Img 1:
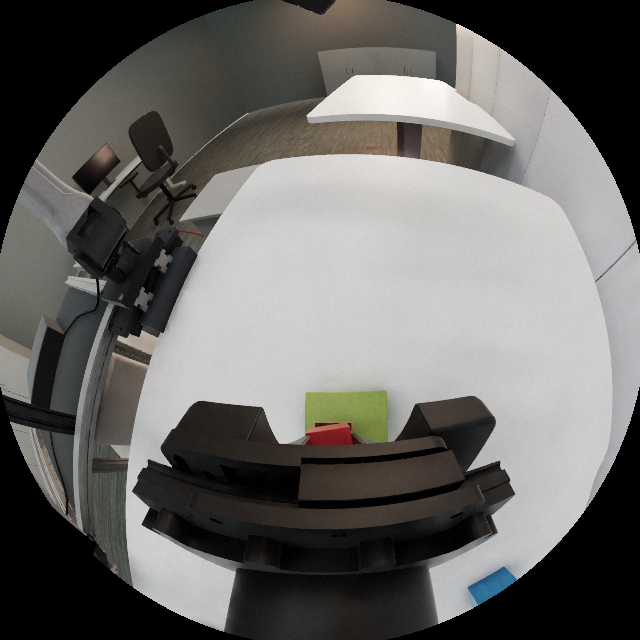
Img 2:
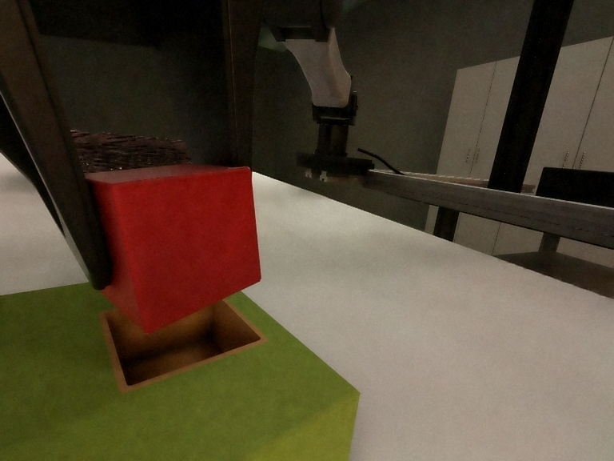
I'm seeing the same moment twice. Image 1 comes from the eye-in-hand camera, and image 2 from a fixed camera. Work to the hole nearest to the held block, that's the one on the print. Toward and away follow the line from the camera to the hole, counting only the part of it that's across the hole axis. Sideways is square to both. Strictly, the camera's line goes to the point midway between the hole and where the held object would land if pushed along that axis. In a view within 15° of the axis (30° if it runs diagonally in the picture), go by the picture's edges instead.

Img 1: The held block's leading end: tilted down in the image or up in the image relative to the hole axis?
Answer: up
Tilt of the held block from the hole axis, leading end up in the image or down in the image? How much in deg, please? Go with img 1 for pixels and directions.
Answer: 3 degrees up
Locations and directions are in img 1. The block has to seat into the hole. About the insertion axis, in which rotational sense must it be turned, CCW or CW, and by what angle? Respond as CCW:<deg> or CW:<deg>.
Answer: CW:10
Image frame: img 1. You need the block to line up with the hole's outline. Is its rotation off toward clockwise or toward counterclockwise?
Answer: It's off toward counterclockwise.
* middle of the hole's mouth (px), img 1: (332, 441)
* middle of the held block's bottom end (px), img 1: (330, 443)
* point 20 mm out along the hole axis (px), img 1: (328, 445)
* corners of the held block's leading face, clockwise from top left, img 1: (308, 427), (346, 422), (352, 458), (315, 464)
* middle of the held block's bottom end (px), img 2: (180, 286)
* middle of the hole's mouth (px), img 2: (181, 325)
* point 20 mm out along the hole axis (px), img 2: (181, 253)
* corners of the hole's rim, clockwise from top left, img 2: (104, 313), (212, 290), (262, 339), (127, 387)
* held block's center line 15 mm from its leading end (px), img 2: (170, 229)
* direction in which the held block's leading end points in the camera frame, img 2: [0.04, 0.96, 0.29]
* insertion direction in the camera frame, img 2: [-0.10, 0.96, 0.25]
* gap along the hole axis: 11.1 mm
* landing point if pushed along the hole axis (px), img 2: (180, 325)
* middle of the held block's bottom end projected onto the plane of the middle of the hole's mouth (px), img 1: (332, 441)
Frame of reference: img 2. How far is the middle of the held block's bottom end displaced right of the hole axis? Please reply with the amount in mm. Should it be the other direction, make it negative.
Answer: -0.2
